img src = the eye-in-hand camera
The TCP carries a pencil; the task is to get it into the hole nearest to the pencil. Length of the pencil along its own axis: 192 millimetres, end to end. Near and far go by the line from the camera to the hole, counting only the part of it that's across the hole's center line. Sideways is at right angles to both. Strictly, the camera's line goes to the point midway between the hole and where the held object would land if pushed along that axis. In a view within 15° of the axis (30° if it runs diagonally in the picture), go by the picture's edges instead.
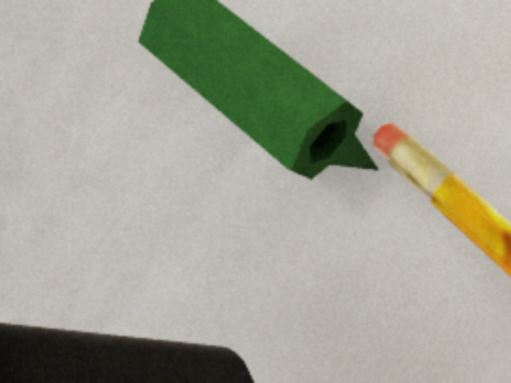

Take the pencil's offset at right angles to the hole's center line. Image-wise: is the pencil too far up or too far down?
Too far up
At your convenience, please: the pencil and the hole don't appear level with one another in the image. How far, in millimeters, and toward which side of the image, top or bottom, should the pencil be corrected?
Toward the bottom, 8.5 mm
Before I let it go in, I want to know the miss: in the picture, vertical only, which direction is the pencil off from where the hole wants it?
Up
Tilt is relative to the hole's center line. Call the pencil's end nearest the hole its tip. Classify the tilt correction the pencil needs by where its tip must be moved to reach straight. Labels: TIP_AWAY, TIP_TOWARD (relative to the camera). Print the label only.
TIP_AWAY
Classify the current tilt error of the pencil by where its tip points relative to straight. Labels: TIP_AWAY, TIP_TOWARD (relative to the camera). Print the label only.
TIP_TOWARD
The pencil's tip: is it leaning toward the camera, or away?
toward
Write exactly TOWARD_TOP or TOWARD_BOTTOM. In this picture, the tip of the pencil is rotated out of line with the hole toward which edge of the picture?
TOWARD_TOP
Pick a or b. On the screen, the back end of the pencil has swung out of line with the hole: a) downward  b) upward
a
